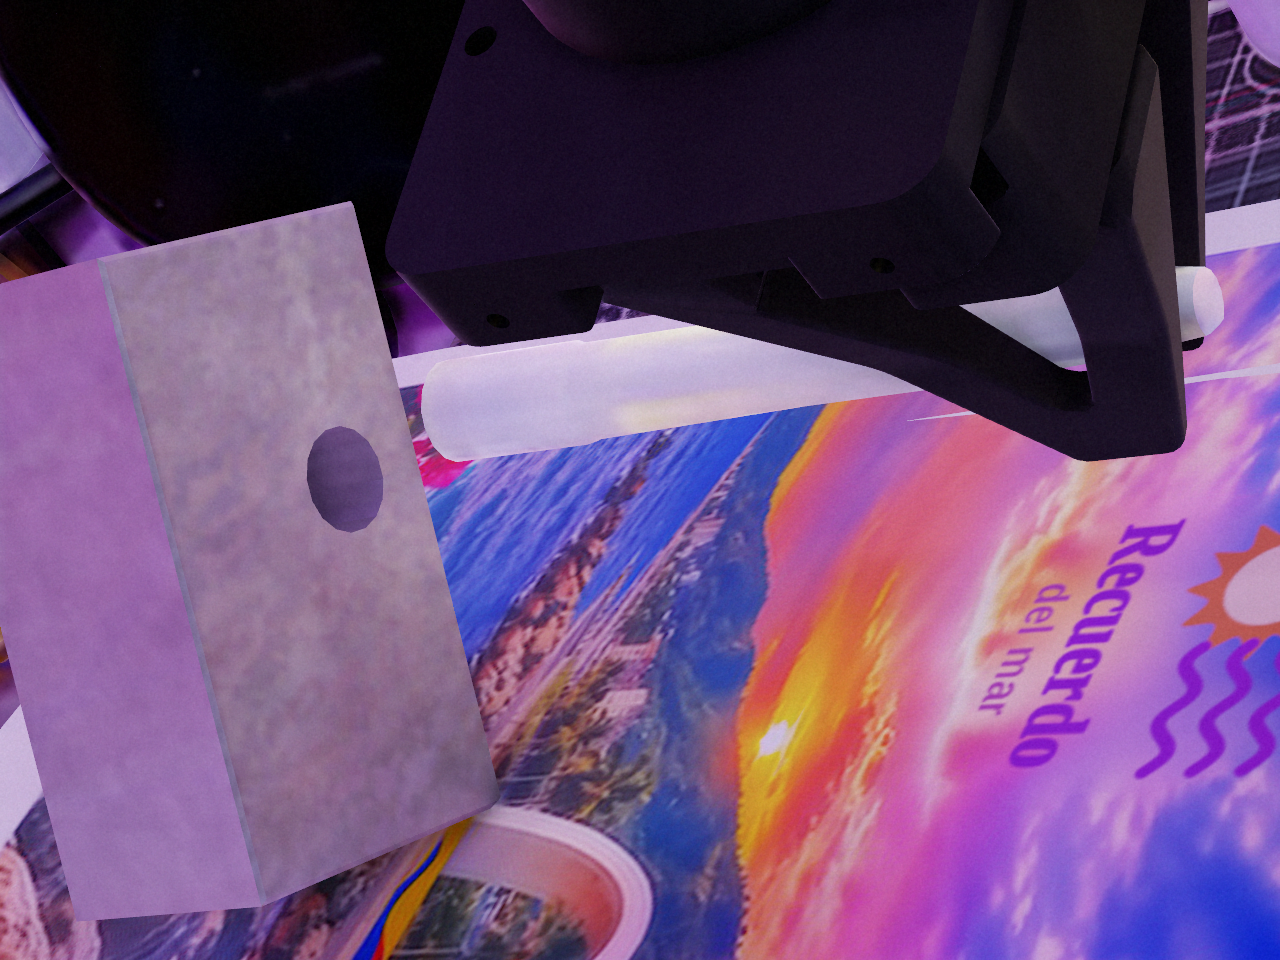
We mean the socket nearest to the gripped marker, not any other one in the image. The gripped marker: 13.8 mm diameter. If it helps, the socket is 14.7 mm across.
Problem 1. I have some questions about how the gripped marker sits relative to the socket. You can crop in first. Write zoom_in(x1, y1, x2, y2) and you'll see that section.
zoom_in(40, 130, 720, 810)
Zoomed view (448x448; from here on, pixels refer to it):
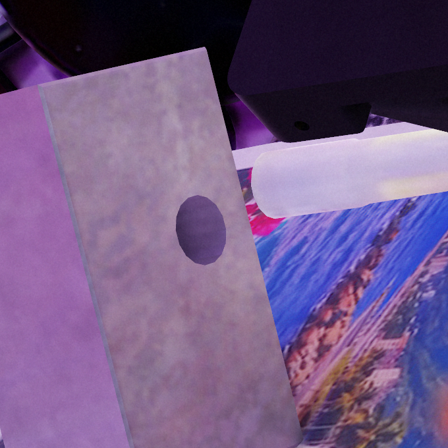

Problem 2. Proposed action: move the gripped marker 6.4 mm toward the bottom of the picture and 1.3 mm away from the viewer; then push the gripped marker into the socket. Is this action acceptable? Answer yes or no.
No. Swing the gripped marker's tail end 2 degrees toward the top of the picture and 7 degrees toward the viewer, pivoting on its leading end. Then make that move, and guide it straight in.

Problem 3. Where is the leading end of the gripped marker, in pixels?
[267, 185]

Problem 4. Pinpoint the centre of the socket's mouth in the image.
[201, 230]

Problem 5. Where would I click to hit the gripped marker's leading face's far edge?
[286, 181]

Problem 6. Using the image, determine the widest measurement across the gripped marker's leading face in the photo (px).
67

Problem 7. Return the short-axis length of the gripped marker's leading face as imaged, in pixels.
39

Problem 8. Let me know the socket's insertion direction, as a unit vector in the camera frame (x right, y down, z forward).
[-0.75, 0.13, 0.65]

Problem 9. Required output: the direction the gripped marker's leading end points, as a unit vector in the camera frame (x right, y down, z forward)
[-0.83, 0.11, 0.55]

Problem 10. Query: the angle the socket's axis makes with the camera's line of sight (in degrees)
45

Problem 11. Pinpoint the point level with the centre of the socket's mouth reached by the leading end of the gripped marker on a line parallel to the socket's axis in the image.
[191, 200]

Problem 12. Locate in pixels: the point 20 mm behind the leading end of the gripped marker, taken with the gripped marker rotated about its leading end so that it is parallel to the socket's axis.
[338, 171]
